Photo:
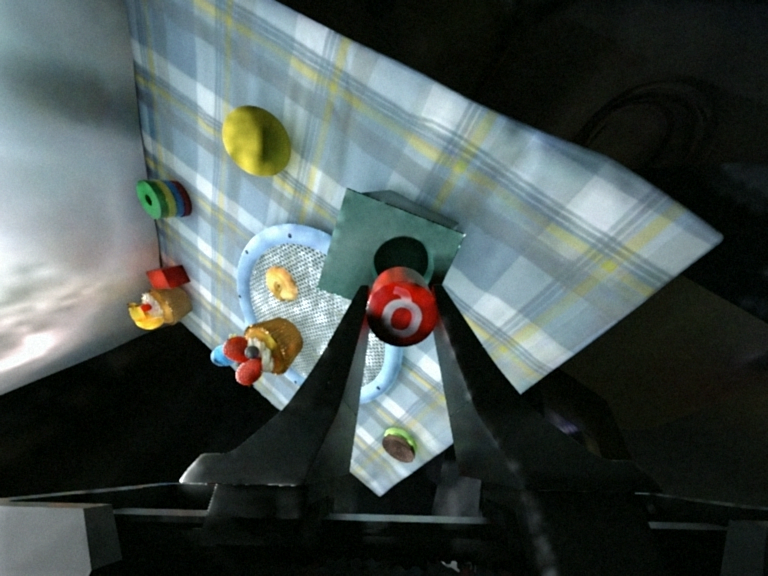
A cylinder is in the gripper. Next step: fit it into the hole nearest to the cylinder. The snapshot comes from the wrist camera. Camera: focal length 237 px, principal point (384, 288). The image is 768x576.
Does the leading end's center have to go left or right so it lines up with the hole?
right

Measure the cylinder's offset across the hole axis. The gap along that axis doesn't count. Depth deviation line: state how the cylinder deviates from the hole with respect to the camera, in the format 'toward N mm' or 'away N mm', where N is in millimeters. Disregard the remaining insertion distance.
away 13 mm

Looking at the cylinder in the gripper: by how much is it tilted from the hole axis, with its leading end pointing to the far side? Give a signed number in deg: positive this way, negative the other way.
-0.1

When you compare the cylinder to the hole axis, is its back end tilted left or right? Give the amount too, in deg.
left, 1.0°
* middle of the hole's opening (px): (402, 267)
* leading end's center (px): (400, 294)
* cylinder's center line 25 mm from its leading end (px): (401, 312)
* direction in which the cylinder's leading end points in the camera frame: [0.04, -0.29, 0.96]
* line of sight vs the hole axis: 12.2°
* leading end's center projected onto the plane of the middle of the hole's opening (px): (399, 291)
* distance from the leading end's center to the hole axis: 13 mm
